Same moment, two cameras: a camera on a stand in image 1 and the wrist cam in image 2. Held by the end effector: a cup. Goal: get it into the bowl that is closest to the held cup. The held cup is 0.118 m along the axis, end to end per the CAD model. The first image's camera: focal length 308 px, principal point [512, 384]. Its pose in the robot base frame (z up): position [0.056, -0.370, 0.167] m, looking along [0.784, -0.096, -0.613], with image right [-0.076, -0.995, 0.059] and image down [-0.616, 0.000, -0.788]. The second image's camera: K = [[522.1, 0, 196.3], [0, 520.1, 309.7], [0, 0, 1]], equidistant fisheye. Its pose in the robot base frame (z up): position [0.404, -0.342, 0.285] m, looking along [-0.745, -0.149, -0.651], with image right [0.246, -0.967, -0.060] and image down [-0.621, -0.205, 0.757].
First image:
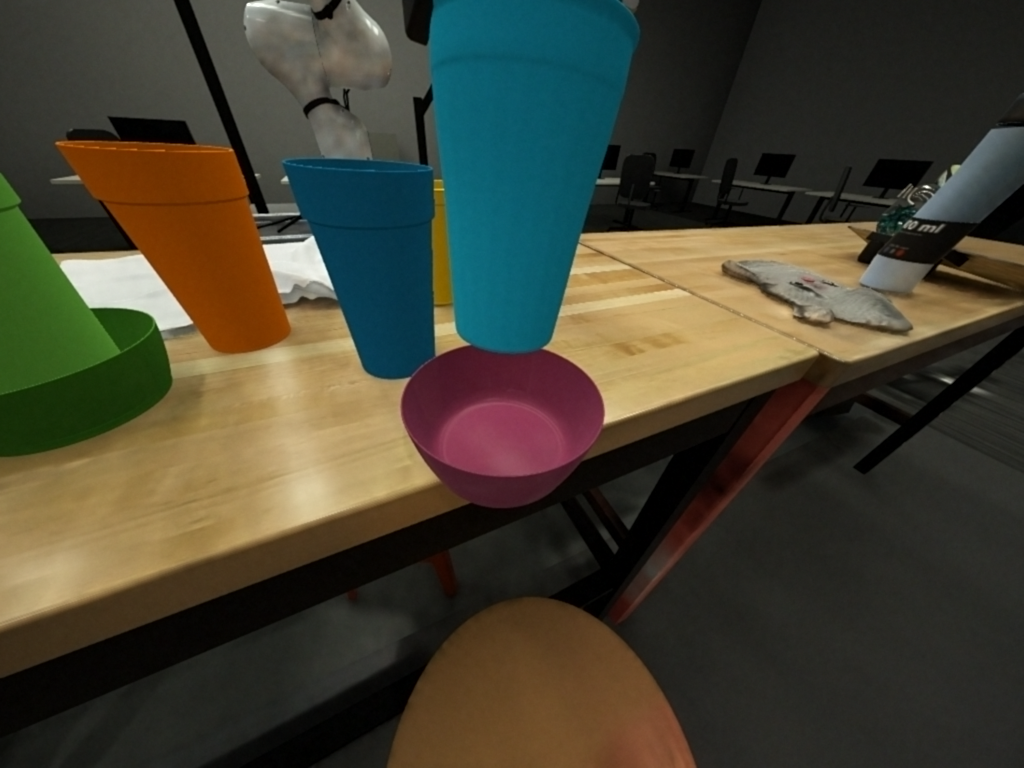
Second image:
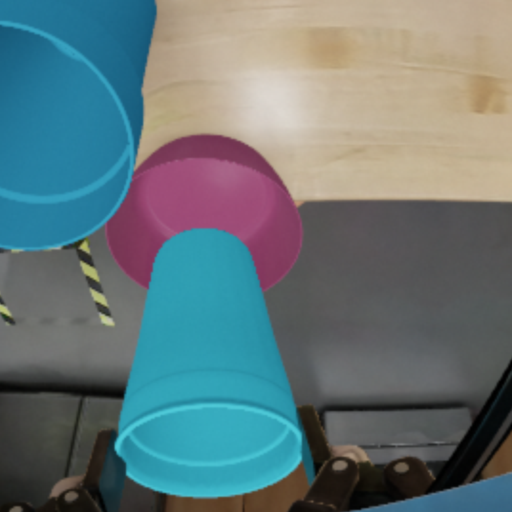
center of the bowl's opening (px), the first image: [504, 392]
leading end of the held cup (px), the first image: [504, 333]
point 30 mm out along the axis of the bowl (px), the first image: [507, 350]
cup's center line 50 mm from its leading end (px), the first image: [513, 237]
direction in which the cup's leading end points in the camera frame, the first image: [-0.10, 0.84, 0.53]
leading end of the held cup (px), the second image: [203, 265]
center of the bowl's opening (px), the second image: [203, 239]
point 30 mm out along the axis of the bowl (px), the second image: [200, 275]
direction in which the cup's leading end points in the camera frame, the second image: [-0.01, -0.70, 0.71]
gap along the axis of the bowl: 33.7 mm
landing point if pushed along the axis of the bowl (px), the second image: [206, 225]
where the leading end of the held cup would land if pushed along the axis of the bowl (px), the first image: [501, 381]
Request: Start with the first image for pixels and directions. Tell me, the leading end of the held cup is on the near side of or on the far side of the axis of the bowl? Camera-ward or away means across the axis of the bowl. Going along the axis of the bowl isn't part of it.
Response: far side
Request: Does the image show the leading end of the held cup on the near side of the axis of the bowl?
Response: no
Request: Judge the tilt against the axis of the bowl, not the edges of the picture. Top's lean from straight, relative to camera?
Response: 6° away from the camera.
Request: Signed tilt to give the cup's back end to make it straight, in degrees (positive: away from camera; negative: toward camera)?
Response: -6°
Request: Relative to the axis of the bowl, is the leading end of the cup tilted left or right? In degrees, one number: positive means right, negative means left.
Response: -2
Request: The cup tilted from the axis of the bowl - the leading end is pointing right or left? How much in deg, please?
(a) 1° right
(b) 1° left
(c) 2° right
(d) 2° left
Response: d
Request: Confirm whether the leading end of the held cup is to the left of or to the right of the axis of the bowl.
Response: left
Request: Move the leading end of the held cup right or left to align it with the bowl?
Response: right
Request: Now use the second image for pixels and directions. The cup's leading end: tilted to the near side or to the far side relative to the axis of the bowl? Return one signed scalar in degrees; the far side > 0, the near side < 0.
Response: 5
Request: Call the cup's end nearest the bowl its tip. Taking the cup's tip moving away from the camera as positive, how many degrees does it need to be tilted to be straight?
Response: -5°
